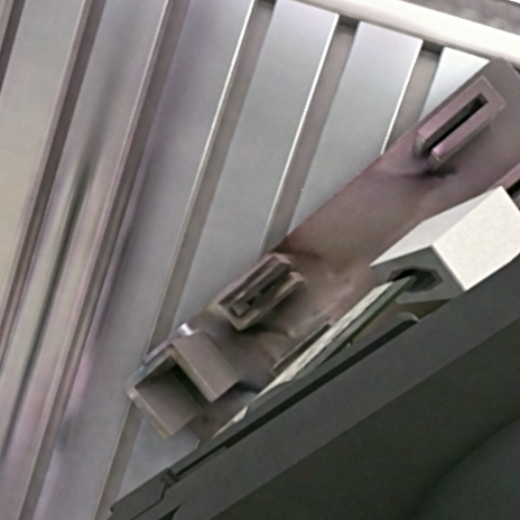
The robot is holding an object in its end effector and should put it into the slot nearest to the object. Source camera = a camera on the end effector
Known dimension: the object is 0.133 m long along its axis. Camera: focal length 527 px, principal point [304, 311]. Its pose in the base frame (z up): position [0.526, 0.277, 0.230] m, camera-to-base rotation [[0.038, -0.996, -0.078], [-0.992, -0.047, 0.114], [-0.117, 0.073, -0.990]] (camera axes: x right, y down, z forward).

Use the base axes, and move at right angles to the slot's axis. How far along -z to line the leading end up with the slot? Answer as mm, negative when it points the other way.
+10.3
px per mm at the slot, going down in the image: 2.7
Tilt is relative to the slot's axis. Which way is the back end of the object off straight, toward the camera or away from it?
Toward the camera, by 6°.
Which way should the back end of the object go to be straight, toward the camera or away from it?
Away from the camera, by 6°.
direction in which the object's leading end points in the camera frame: [0.71, -0.64, 0.29]
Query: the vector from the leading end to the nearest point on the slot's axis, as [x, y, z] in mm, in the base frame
[-5.0, 0.0, -10.3]
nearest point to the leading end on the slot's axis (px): [390, 297]
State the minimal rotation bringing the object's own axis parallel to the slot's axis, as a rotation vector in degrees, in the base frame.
[-5, -4, -2]
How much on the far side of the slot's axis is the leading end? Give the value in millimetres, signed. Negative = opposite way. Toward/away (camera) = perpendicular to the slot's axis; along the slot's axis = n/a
-11.1
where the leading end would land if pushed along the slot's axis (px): [414, 266]
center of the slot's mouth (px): [411, 280]
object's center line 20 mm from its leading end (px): [352, 321]
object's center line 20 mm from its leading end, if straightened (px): [349, 321]
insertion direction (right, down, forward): [0.76, -0.62, 0.18]
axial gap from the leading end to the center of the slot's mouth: 10.3 mm
